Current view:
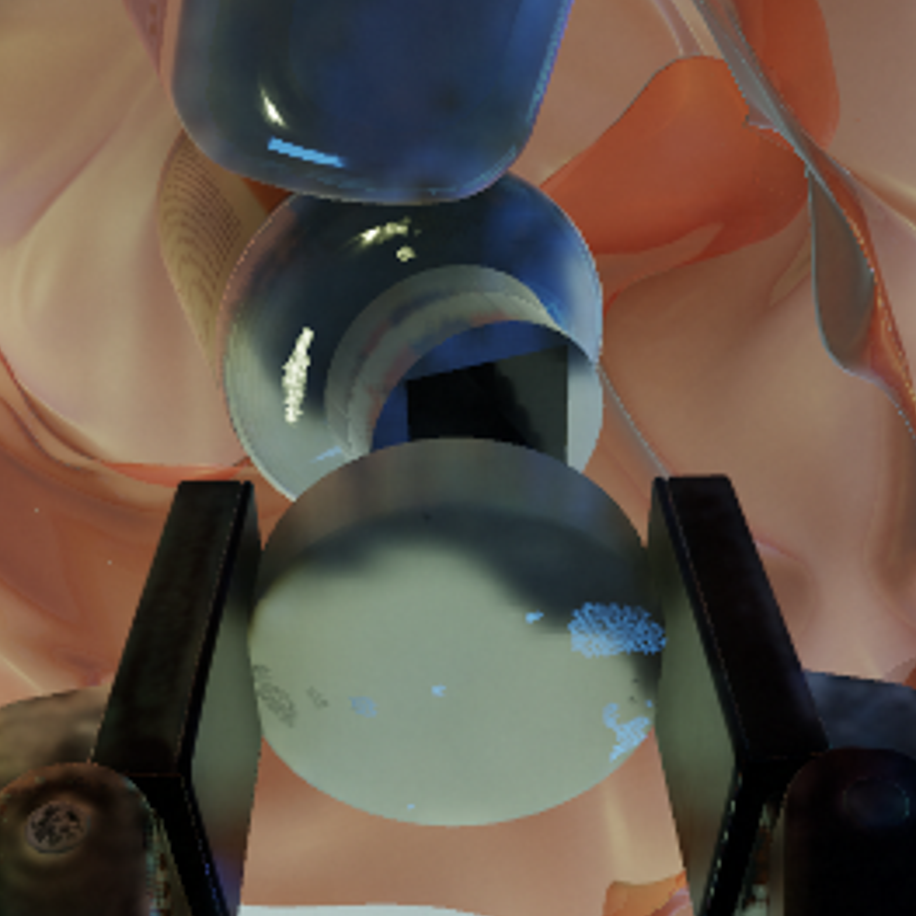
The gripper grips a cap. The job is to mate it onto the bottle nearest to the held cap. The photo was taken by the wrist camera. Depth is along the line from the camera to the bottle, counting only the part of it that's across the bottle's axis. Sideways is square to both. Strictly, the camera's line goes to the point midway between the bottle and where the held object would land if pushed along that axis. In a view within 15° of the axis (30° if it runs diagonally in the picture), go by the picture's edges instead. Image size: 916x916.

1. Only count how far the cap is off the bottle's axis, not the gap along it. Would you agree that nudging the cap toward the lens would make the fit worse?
Yes

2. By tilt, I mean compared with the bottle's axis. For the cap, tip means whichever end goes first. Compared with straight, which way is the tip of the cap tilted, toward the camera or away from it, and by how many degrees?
Away from the camera, 12.3°

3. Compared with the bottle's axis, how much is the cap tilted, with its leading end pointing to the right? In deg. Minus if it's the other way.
17.3

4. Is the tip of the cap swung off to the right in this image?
Yes.

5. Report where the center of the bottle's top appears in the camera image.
(490, 437)

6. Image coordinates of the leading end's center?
(454, 611)

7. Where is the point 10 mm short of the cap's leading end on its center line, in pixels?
(456, 679)

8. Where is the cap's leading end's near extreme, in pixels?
(352, 460)

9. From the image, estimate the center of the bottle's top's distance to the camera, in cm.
14.0 cm

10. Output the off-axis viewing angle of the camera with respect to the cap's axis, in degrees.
38.3

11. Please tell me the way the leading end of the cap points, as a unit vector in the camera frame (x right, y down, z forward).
[-0.08, -0.47, 0.88]

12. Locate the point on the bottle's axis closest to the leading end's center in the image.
(601, 570)

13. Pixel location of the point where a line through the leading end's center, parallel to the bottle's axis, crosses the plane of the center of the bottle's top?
(362, 465)

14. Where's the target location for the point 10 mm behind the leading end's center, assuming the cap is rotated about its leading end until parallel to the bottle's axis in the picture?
(495, 676)
